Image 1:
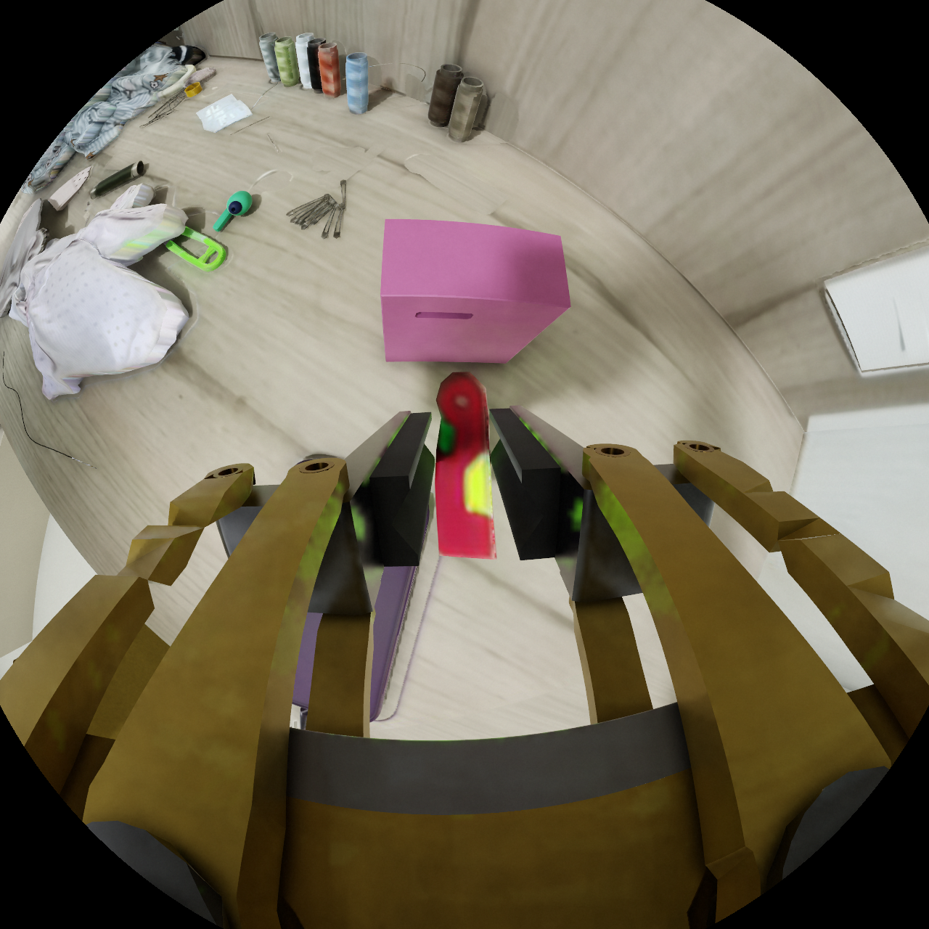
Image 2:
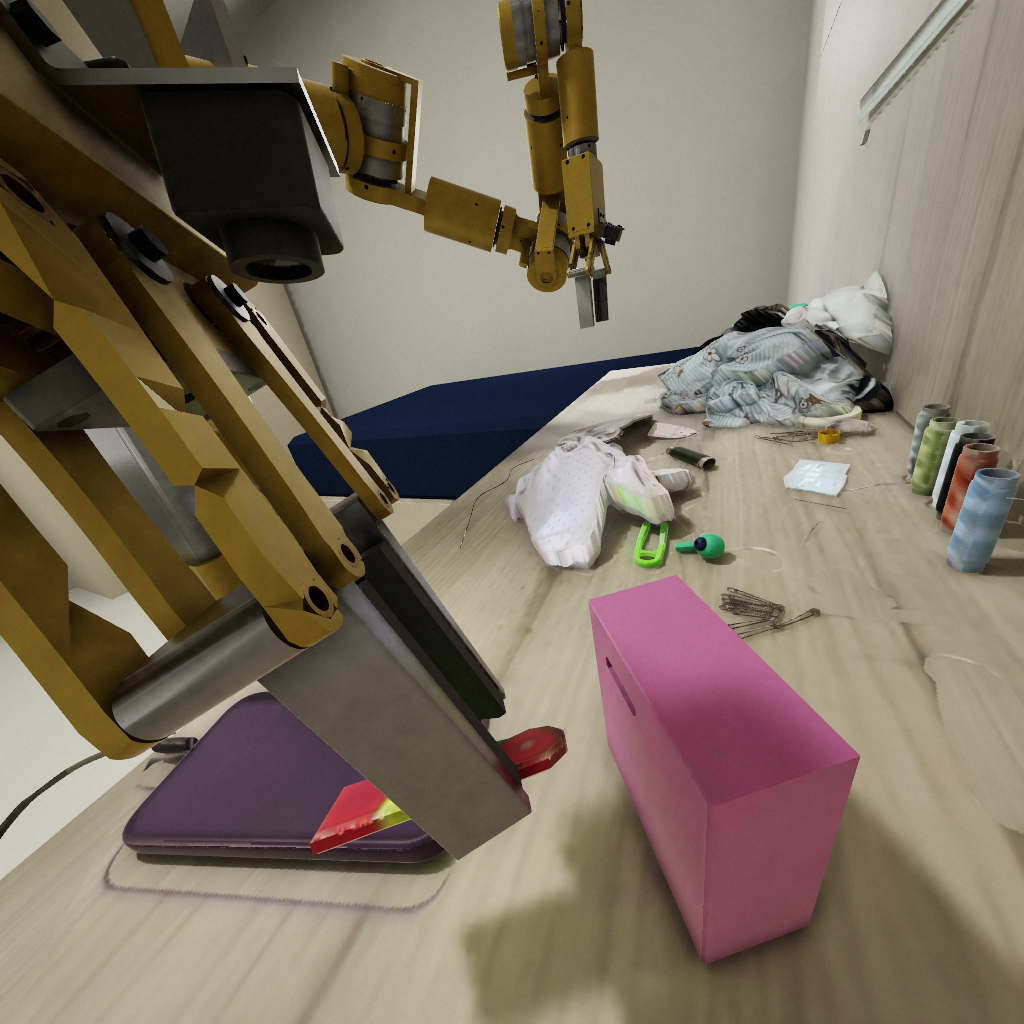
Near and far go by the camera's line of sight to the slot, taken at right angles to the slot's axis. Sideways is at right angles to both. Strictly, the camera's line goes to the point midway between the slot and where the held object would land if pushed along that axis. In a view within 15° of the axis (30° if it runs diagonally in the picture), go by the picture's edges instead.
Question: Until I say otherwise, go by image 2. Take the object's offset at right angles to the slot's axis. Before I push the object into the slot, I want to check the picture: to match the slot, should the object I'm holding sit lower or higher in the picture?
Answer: higher
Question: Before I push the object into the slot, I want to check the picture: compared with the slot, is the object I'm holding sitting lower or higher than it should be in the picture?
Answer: lower
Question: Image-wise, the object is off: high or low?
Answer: Low
